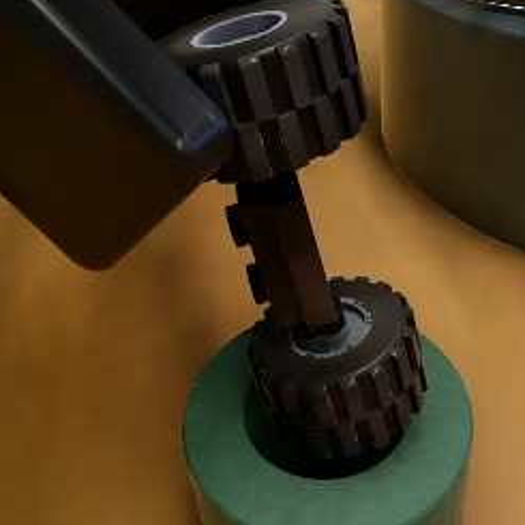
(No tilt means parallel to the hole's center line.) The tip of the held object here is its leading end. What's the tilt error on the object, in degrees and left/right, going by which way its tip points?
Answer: 10° right

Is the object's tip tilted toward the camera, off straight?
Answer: Yes.

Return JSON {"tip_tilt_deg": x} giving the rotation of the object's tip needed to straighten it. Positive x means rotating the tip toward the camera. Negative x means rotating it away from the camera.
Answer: {"tip_tilt_deg": -5}

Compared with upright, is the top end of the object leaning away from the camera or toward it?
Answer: away

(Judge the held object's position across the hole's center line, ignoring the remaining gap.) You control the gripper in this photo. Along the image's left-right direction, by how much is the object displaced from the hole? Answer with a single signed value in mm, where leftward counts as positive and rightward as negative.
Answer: -2.9 mm

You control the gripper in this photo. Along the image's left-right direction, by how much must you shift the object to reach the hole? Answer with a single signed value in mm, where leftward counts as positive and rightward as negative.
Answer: +2.9 mm

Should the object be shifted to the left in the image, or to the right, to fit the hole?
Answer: It should be shifted to the left.
